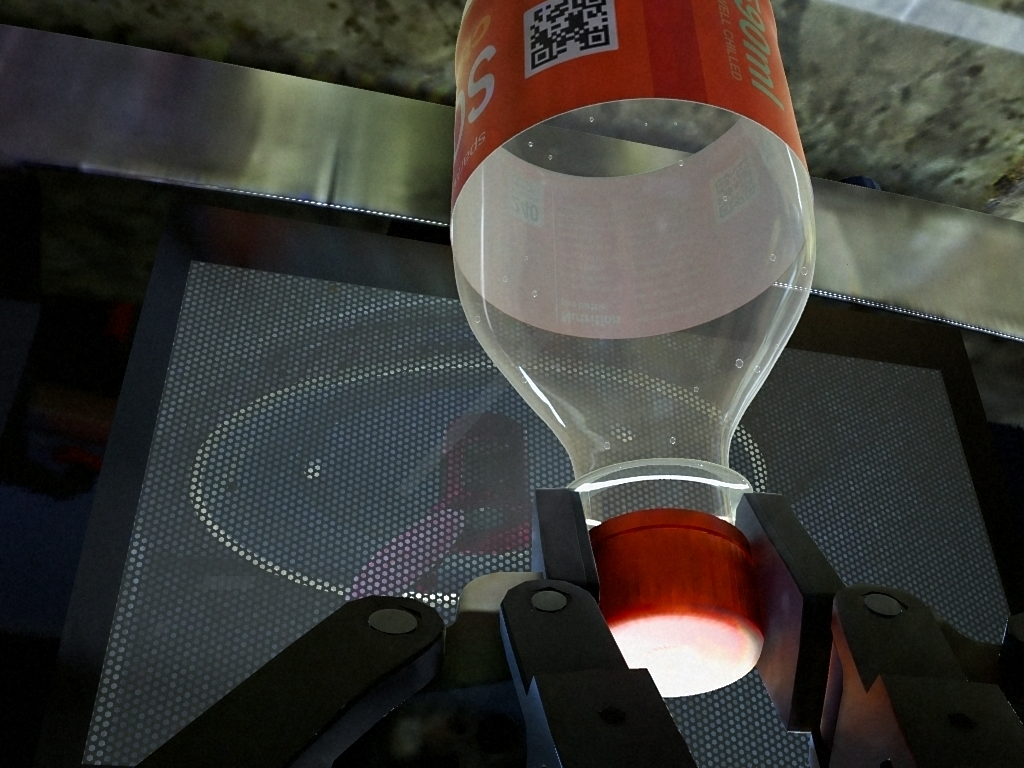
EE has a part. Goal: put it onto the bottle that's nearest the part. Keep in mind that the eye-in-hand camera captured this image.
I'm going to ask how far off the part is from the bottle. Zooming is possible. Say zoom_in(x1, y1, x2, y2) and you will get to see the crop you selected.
zoom_in(430, 350, 830, 750)
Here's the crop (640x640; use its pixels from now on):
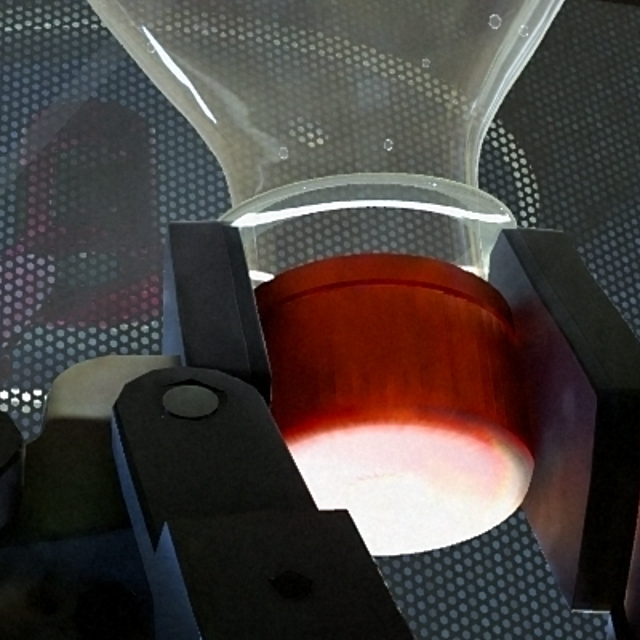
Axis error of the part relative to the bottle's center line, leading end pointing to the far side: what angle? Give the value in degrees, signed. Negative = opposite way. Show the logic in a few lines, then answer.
If it were straight, the part would be seen about 69° from end-on
It's seen about 57° from end-on
Its back end leans 69 - 57 = 12° to the near side, so its leading end points to the far side
Final answer: 12
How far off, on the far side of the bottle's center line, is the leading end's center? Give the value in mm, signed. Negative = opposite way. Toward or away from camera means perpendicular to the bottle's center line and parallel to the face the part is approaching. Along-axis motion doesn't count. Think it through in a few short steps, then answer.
Leading end at [367, 339], bottle at [359, 259]
Gap along the axis ≈ 8.9 mm
Pushed straight on, it lands at [359, 258]
Its miss has a component of 1.0 px to the near side
Scale that way ≈ 3.97 px/mm
Offset = 1.0 / 3.97 = 0.3 mm
Final answer: -0.3
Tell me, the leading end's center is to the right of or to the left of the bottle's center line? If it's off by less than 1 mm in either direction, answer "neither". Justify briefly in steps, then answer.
Leading end at [367, 339], bottle at [359, 259]
Gap along the axis ≈ 8.9 mm
Pushed straight on, it lands at [359, 258]
Its miss has a component of 0.4 px right
Scale that way ≈ 9.65 px/mm
Offset = 0.4 / 9.65 = 0.0 mm
Final answer: neither
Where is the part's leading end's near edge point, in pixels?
[359, 253]
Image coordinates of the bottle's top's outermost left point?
[202, 270]
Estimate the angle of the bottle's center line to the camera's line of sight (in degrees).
66
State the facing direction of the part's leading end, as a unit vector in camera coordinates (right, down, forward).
[0.02, -0.73, 0.68]
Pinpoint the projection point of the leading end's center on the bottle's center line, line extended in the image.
[366, 340]
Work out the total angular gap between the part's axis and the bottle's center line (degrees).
11
